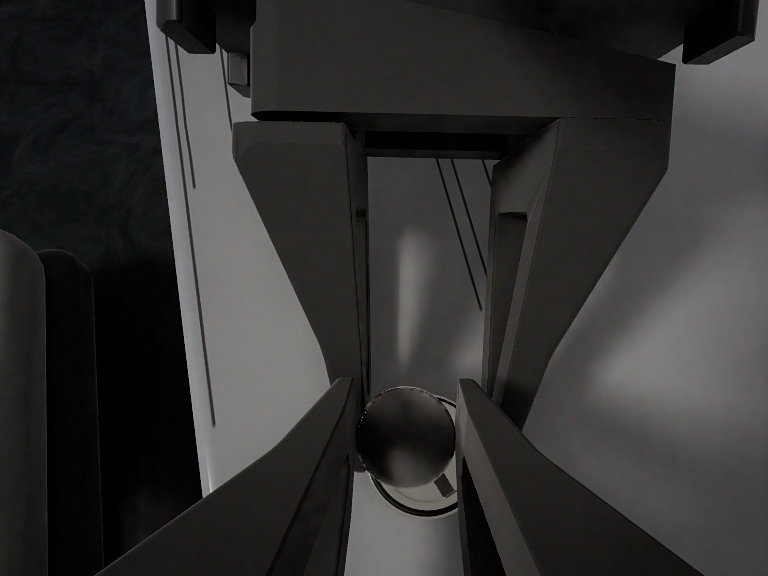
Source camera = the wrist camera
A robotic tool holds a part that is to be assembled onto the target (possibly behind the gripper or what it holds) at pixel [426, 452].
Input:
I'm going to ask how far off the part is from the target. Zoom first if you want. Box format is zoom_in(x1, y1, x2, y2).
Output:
zoom_in(260, 266, 570, 576)
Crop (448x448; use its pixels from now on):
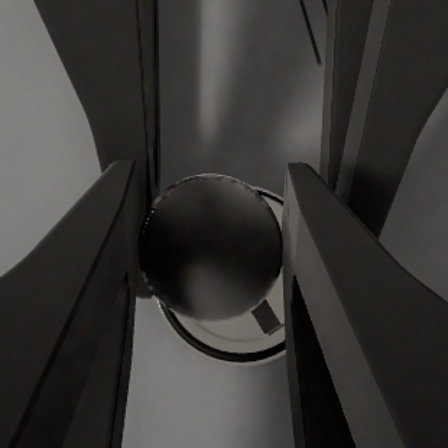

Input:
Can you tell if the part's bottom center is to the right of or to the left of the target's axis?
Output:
left

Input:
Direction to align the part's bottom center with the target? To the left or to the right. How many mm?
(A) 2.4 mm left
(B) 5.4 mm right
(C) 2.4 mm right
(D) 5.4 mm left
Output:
B

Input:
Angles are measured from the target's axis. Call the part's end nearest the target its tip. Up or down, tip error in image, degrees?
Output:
Up 15.5°

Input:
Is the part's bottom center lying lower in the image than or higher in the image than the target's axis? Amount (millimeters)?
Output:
higher, 1.9 mm

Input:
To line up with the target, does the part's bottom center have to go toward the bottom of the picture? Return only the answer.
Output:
yes
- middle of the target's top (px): [240, 269]
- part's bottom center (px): [210, 245]
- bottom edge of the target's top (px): [242, 353]
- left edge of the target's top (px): [162, 269]
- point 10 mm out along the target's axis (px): [244, 264]
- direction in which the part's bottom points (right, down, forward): [0.03, 0.07, 1.00]
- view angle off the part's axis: 10.1 deg

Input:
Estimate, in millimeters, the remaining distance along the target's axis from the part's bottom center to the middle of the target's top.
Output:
Can't tell exactly when looking along the axis: about 7 to 23 mm. A side view would help.
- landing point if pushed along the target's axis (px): [207, 257]
